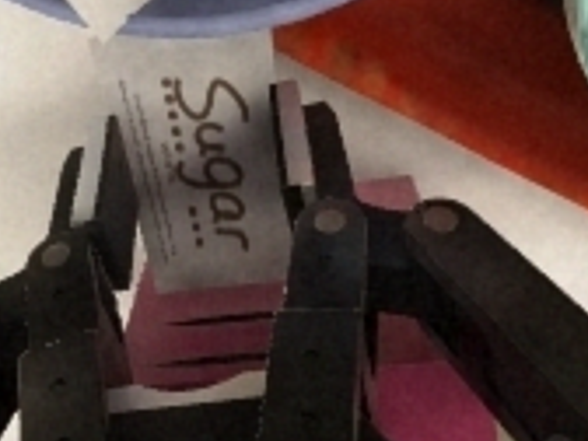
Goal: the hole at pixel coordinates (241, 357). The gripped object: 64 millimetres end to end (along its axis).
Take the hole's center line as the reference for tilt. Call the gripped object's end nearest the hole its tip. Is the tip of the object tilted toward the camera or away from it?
toward

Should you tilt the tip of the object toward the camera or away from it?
away

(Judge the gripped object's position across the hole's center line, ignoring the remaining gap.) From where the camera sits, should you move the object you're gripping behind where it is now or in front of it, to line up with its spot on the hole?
In front

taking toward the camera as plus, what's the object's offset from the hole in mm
-23 mm

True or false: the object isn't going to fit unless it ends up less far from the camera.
True
